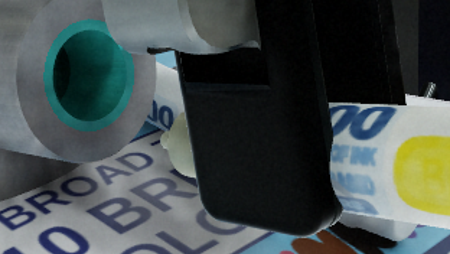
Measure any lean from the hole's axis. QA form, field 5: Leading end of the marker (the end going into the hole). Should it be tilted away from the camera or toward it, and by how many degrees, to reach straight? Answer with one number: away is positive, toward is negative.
-2°

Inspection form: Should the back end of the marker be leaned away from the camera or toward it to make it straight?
The back end should be leaned 2° away from the camera.

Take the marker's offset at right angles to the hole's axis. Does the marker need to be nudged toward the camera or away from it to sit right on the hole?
Away from it

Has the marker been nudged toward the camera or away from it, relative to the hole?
Toward it

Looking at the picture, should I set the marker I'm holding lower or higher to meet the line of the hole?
higher

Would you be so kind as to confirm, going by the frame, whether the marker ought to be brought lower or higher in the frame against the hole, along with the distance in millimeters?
Higher, 10.4 mm

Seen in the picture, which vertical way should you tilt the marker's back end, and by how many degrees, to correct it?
Down, 2°

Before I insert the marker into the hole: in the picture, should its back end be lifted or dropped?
Dropped

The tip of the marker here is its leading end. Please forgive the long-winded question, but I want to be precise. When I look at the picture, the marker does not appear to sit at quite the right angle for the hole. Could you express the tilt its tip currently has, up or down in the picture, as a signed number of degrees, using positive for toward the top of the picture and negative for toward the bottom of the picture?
-2°
